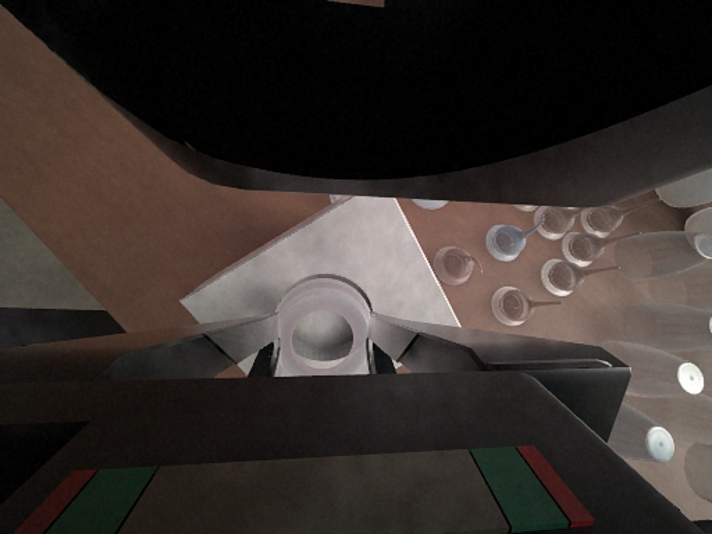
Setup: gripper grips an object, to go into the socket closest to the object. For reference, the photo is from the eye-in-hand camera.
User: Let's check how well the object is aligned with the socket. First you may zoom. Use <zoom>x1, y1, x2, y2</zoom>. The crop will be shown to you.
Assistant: <zoom>230, 260, 410, 440</zoom>
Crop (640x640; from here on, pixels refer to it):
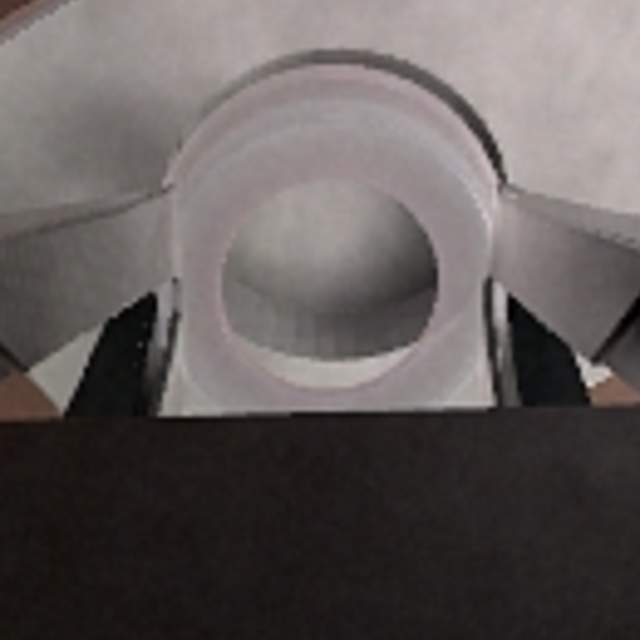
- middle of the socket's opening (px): (338, 213)
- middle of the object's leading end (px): (334, 236)
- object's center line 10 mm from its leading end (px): (332, 262)
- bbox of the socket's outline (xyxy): [161, 48, 509, 361]
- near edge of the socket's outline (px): (350, 49)
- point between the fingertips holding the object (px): (333, 240)
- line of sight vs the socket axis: 29°
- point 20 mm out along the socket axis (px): (332, 299)
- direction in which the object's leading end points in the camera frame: [-0.10, -0.08, 0.99]
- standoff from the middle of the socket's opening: 6 mm
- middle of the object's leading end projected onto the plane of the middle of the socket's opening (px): (336, 213)
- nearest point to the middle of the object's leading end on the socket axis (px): (337, 236)
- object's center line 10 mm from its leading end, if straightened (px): (331, 280)
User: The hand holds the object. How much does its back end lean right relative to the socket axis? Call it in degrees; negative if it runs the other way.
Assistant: 0
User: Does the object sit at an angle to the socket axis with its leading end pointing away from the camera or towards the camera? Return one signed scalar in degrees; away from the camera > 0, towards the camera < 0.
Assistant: 13
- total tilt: 13°
